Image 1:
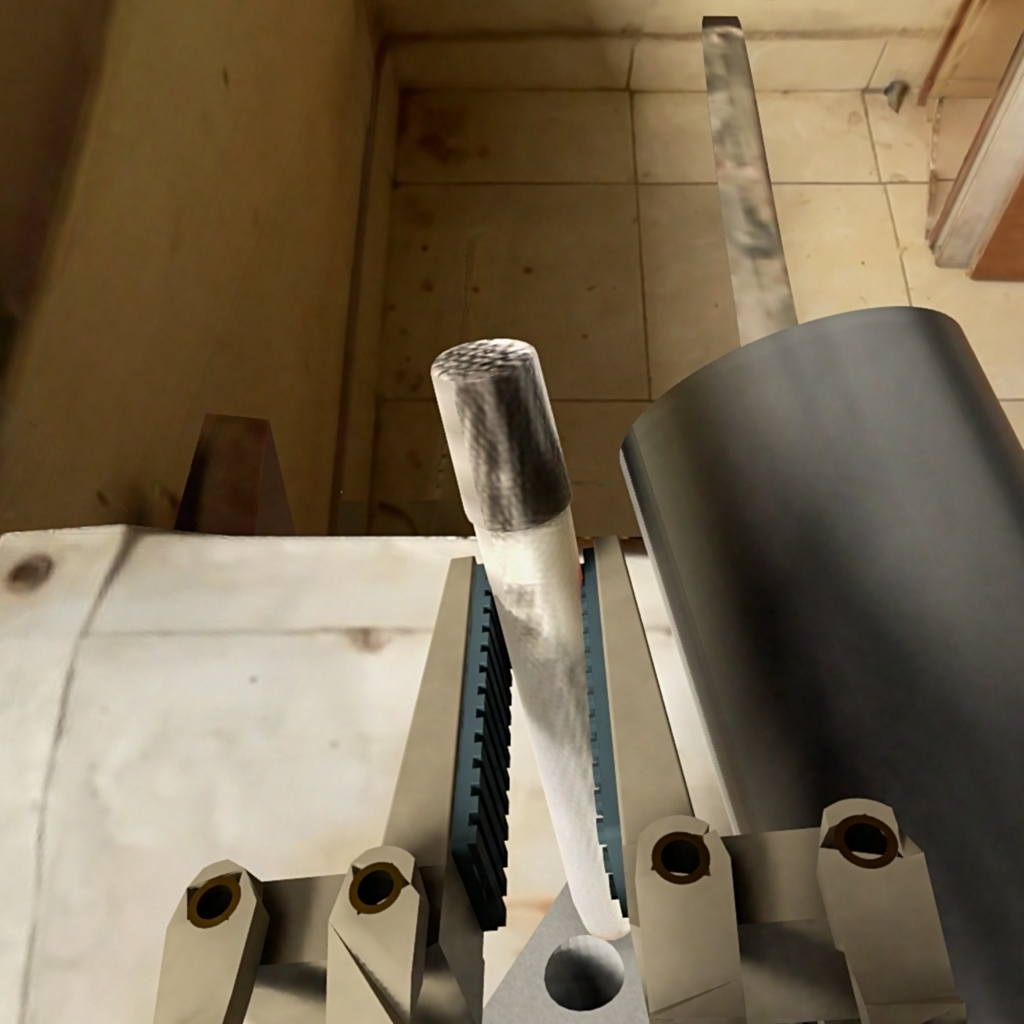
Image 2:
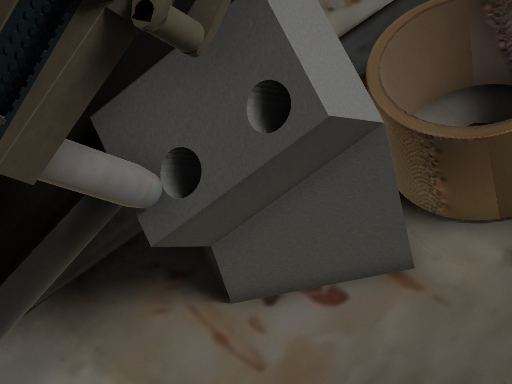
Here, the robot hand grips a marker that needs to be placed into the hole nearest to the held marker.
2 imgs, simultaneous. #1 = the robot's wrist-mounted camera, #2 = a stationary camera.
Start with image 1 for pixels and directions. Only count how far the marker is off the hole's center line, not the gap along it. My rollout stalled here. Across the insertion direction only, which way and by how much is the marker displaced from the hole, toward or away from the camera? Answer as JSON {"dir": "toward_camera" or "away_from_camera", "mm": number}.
{"dir": "away_from_camera", "mm": 10.2}

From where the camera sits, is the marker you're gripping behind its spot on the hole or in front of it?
Behind

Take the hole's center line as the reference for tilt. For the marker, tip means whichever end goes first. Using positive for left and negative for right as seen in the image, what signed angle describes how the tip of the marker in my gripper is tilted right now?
-2°

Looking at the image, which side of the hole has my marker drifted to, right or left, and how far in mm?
Right, 8.0 mm

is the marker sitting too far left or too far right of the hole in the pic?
too far right

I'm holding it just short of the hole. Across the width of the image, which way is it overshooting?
To the right.

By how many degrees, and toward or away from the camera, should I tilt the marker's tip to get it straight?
9 degrees, toward the camera.

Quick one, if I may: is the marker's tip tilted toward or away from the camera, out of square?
Away
